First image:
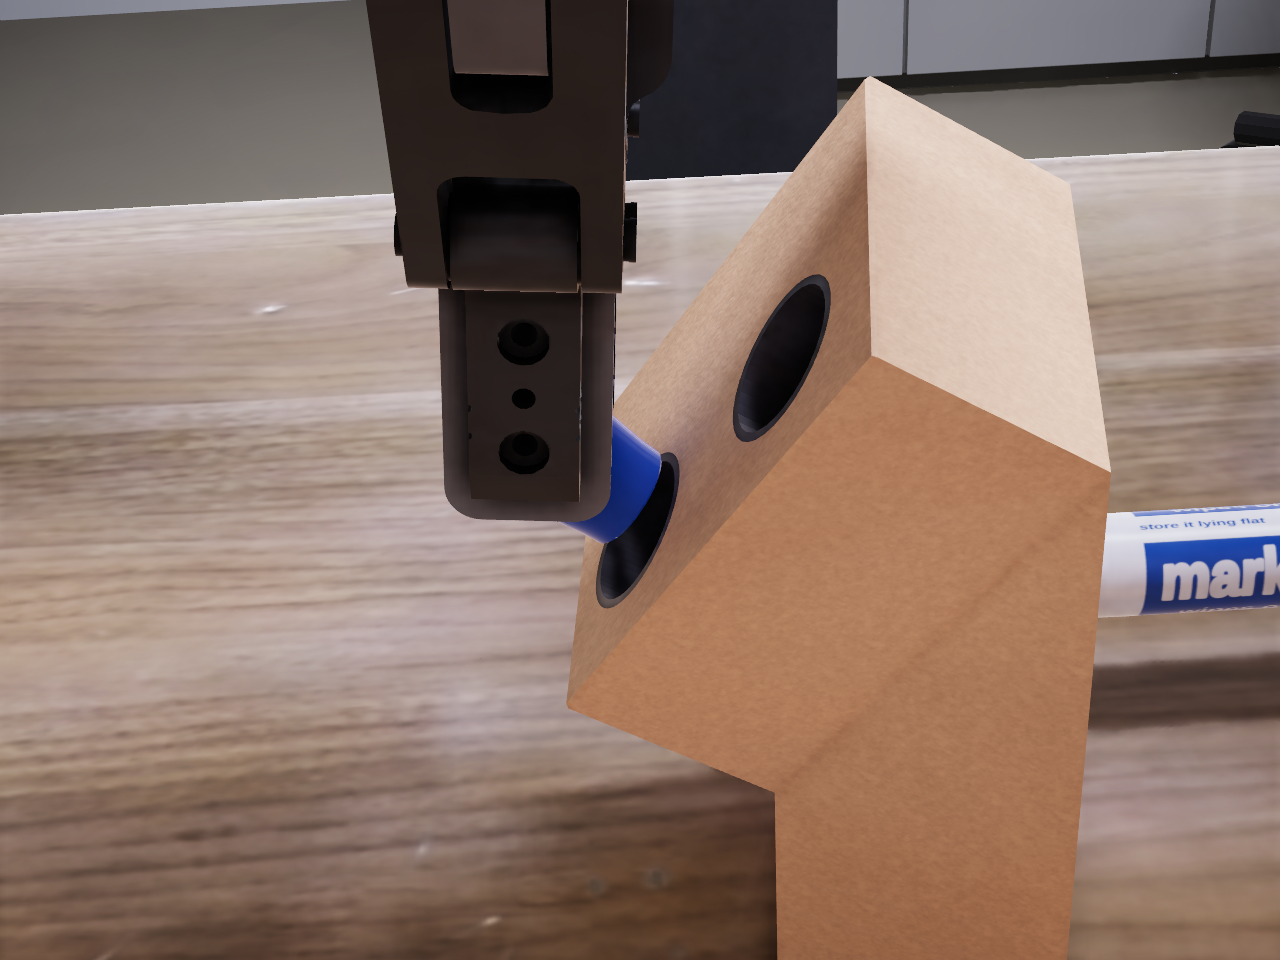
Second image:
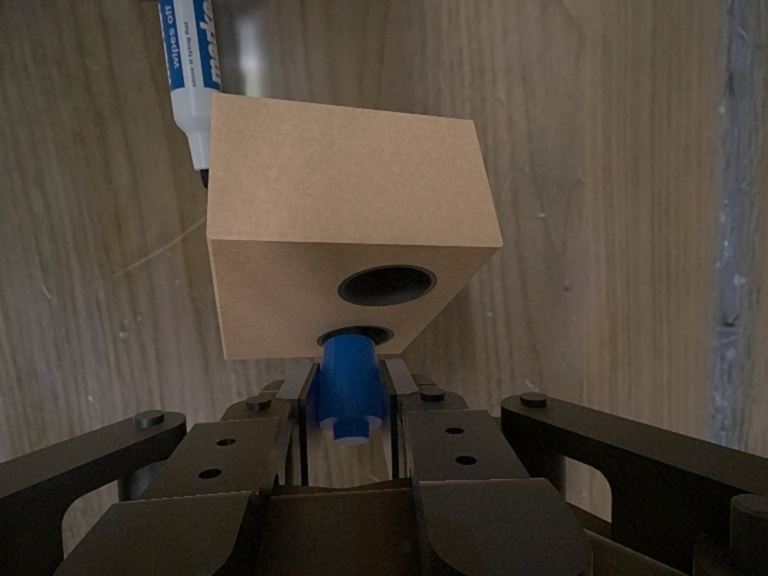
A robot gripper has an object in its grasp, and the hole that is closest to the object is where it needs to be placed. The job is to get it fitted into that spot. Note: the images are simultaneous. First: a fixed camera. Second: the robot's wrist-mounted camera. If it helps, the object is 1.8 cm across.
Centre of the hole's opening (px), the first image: (636, 529)
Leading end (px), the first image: (630, 497)
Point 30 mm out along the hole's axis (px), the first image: (446, 445)
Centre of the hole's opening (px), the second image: (355, 338)
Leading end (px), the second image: (349, 344)
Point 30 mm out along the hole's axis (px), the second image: (365, 439)
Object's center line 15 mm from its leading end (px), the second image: (350, 393)
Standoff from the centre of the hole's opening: 2.7 mm
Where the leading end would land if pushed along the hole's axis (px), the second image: (348, 336)
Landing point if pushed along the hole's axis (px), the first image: (646, 505)

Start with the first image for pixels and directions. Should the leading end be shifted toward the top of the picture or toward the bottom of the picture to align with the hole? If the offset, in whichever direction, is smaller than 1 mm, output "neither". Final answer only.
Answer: Down

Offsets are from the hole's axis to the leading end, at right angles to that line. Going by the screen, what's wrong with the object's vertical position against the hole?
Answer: It's high

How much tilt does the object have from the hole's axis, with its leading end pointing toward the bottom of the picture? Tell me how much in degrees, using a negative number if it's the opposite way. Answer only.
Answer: +8
